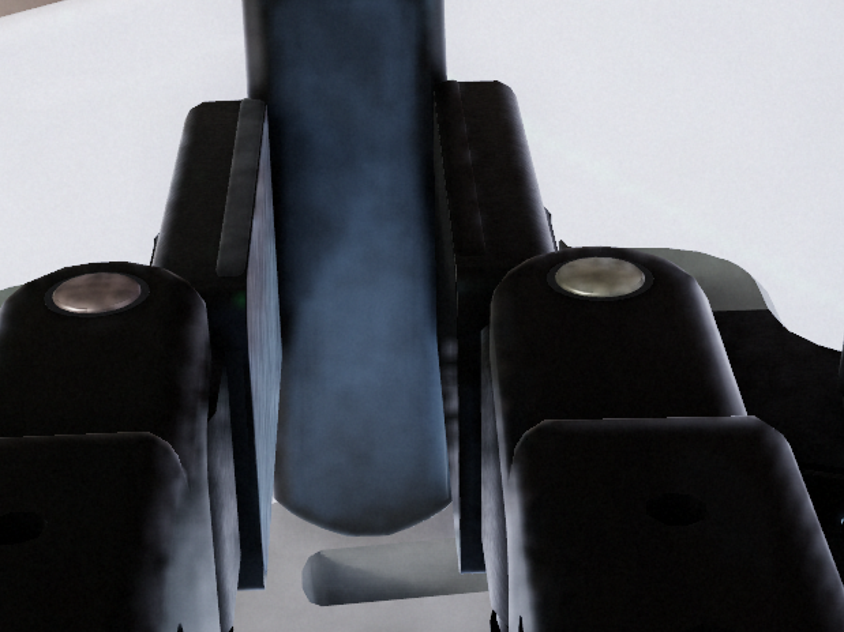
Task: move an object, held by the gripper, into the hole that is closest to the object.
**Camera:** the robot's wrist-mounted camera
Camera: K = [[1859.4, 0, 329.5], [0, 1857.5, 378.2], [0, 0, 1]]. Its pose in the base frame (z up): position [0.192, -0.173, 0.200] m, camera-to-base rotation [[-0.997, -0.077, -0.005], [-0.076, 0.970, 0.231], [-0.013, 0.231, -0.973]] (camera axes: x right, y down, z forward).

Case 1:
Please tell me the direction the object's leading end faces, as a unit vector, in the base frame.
[-0.11, 0.96, -0.27]

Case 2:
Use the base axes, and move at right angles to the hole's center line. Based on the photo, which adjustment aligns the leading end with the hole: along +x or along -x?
-x

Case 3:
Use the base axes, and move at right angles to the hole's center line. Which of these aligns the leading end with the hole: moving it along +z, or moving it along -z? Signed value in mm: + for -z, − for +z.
0

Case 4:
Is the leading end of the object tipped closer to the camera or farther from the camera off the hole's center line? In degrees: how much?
farther, 1°

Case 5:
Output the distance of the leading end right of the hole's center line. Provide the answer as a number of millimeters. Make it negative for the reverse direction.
-4

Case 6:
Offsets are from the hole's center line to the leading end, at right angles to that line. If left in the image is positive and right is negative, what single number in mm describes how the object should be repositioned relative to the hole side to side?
-4 mm

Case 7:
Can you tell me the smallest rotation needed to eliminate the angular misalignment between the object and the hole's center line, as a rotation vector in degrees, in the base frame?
[1, 1, 3]

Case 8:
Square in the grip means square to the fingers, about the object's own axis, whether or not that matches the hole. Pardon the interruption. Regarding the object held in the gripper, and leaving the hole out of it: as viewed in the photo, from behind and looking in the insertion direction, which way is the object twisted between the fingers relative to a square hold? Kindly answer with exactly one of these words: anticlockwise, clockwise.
clockwise

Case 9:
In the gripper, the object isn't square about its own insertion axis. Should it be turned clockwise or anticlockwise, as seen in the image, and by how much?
anticlockwise, 2°

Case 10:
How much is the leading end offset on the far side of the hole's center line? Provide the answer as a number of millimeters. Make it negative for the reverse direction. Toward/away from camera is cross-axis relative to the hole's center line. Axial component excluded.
+1

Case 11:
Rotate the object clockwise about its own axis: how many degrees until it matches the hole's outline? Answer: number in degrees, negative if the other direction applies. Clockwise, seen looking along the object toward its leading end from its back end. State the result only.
-3

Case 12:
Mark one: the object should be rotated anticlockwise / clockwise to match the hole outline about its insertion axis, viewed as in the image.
anticlockwise

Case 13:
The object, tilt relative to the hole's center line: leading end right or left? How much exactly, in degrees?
left, 3°

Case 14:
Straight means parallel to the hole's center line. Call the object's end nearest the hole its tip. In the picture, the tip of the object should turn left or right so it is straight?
right

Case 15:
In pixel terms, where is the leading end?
(367, 531)

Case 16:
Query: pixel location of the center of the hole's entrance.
(423, 568)

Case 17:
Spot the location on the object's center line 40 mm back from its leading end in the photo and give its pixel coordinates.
(349, 93)

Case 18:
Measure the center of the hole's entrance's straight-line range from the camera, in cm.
16.3 cm

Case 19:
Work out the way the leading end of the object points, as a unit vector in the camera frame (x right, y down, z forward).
[0.05, 0.87, 0.48]

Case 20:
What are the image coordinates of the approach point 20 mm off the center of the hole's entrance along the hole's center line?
(404, 365)

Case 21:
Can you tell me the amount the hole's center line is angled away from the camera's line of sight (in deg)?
56°

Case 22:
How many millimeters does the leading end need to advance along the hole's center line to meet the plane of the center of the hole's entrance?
4 mm

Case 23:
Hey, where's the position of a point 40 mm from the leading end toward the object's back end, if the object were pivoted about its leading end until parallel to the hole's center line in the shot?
(321, 91)

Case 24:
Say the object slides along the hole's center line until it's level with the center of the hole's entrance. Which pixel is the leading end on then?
(371, 569)

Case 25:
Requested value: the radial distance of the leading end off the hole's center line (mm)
4 mm
